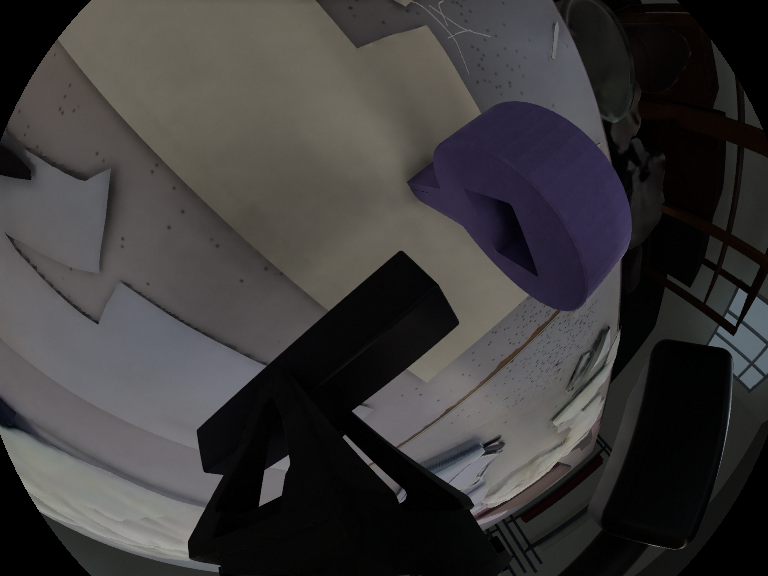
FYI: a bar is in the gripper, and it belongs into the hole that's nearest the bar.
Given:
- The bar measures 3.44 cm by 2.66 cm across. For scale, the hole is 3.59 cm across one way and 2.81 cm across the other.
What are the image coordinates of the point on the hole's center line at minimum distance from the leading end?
(437, 289)
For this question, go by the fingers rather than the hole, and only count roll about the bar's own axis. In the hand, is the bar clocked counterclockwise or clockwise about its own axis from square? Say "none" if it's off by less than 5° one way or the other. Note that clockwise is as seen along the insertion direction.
clockwise
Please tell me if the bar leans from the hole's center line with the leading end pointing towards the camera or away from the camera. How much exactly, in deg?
away, 3°
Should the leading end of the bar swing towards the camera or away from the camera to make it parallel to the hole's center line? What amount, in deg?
towards, 3°
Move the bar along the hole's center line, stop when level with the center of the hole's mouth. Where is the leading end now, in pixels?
(490, 237)
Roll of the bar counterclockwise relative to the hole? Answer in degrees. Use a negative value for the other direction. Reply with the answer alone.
-15
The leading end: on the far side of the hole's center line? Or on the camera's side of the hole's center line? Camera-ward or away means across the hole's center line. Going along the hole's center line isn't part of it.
far side
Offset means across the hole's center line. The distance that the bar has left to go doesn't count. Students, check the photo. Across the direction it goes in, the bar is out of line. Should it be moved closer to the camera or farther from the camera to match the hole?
Closer
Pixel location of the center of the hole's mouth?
(502, 232)
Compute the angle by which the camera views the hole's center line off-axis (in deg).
69°
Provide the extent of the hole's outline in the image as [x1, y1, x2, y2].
[462, 188, 539, 278]
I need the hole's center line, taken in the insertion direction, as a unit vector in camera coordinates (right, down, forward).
[0.76, -0.65, -0.08]
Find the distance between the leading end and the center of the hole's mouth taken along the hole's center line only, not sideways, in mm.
33.6 mm
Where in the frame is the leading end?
(432, 287)
